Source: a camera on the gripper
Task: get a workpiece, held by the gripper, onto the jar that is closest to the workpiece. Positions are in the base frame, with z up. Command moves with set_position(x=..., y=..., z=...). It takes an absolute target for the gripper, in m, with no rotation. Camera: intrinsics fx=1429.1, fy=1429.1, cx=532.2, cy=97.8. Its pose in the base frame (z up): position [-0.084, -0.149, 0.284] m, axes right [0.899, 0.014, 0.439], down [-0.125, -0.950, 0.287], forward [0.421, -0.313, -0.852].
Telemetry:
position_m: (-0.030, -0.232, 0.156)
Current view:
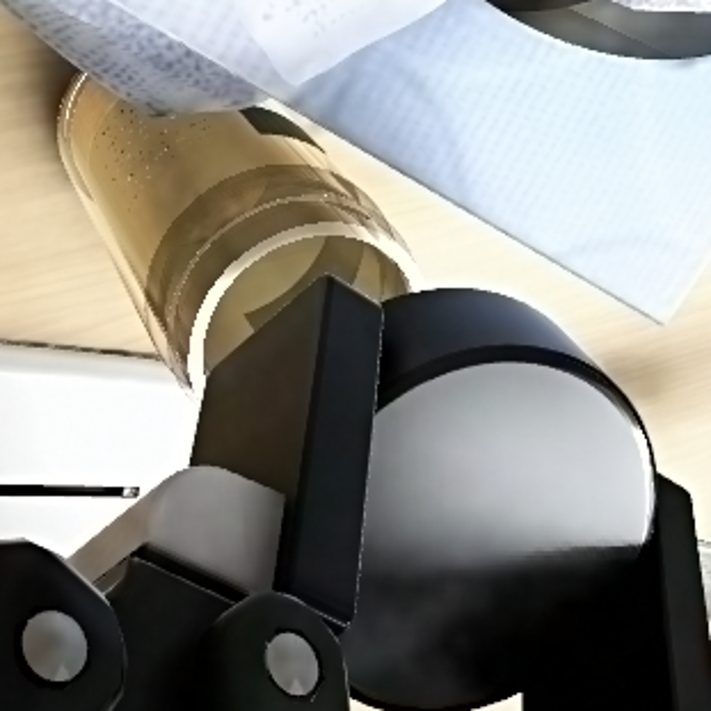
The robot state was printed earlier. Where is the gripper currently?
(-0.030, -0.232, 0.156)
